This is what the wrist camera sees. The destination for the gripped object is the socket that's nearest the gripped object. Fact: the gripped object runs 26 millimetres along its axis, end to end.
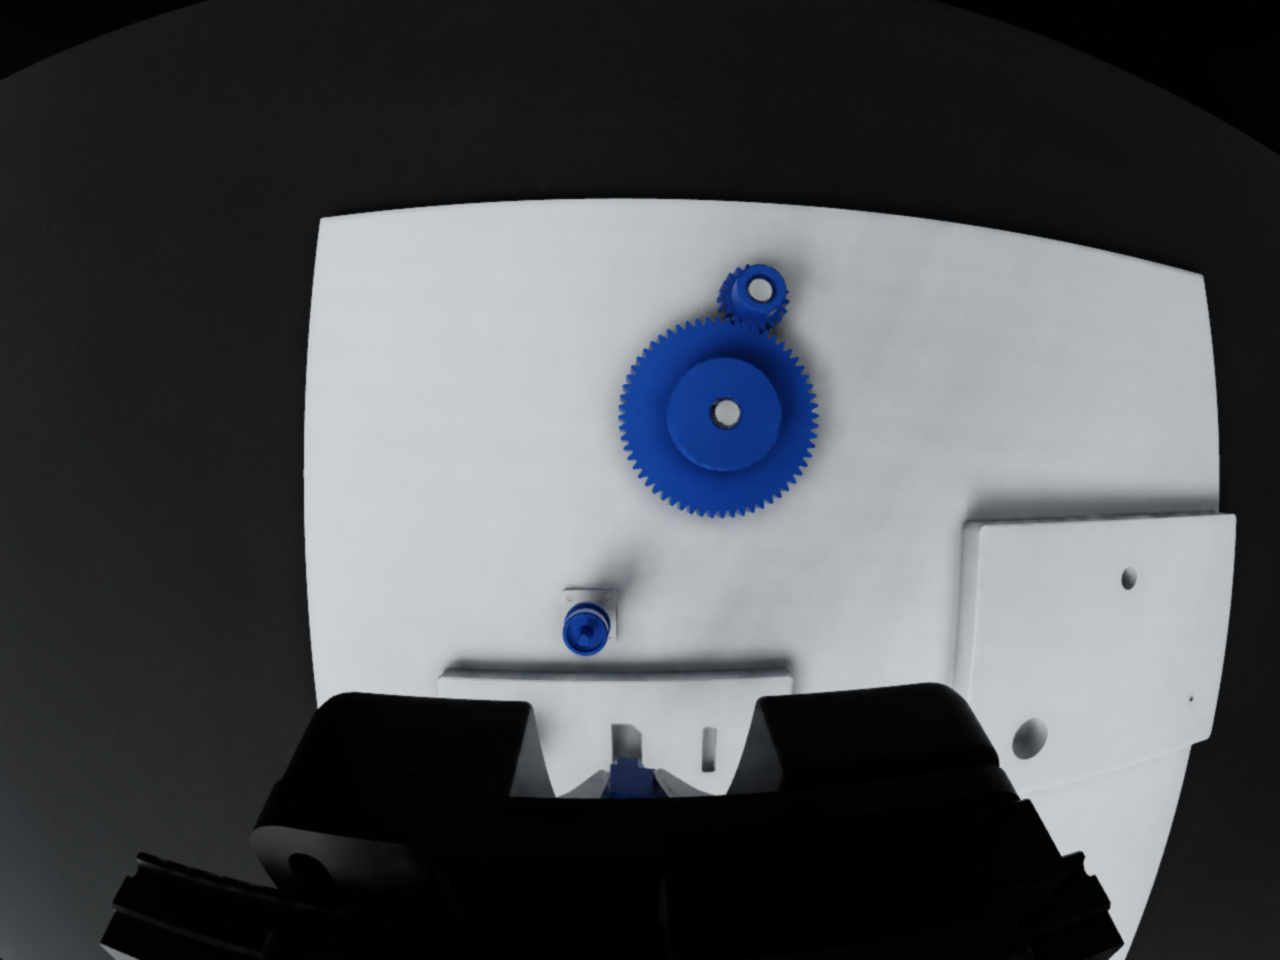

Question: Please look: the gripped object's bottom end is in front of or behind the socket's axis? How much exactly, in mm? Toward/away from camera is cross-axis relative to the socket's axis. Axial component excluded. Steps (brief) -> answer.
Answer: Leading end at (627, 783), socket at (627, 749)
Gap along the axis ≈ 29.7 mm
Pushed straight in, it lands at (626, 743)
Its miss has a component of 6.6 px toward the viewer
Scale that way ≈ 2.72 px/mm
Offset = 6.6 / 2.72 = 2.4 mm
Answer: In front, 2.4 mm
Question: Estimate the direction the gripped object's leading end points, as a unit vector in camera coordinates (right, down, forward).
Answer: [-0.03, -0.01, 1.00]
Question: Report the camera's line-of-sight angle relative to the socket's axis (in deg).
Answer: 24 degrees
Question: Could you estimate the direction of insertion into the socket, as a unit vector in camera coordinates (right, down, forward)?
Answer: [-0.02, 0.00, 1.00]
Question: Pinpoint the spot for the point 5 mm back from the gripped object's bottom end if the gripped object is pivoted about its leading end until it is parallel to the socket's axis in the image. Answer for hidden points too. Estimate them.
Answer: (627, 790)
